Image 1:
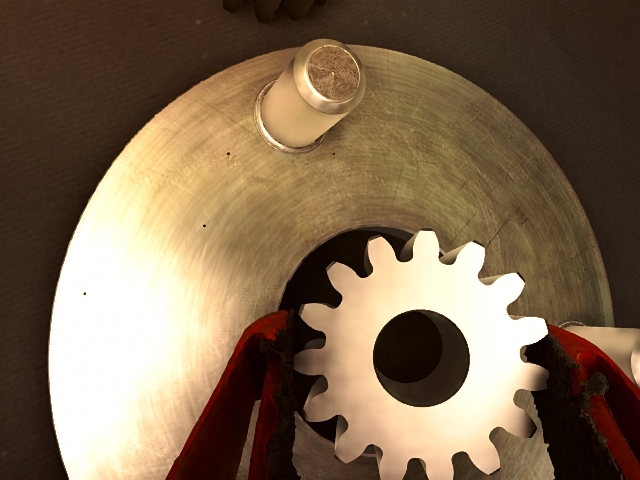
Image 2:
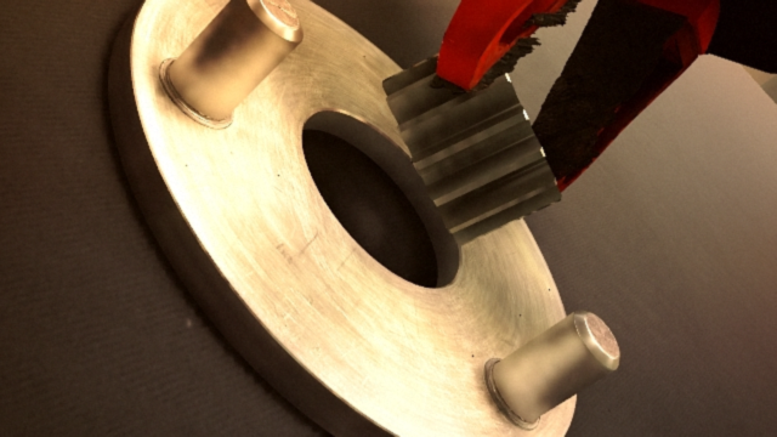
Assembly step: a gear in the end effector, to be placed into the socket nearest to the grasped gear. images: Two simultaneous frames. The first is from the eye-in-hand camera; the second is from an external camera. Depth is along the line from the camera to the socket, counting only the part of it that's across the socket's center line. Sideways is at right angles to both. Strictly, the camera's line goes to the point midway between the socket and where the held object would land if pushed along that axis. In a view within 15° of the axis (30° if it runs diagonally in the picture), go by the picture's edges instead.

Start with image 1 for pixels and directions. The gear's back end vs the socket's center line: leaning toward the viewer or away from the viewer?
Toward
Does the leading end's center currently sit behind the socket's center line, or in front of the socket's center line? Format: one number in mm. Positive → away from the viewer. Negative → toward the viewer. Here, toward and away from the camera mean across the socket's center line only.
-0.7
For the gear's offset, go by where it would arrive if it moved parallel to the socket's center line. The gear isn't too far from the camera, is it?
No, it isn't.
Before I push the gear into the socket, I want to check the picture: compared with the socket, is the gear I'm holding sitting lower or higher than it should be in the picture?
lower
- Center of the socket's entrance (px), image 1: [383, 337]
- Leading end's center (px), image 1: [405, 345]
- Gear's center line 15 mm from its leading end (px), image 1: [413, 352]
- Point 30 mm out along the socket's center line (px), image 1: [460, 346]
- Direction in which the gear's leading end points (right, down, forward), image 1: [0.05, 0.11, 0.99]
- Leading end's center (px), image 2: [422, 163]
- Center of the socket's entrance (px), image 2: [386, 195]
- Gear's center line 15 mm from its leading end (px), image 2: [481, 135]
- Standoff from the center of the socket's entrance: 11.6 mm
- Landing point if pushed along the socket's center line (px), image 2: [387, 192]
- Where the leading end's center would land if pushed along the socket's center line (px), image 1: [380, 342]
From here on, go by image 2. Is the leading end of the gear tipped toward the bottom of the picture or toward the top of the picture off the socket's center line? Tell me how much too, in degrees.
15° up
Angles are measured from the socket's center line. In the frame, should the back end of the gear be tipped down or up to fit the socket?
up
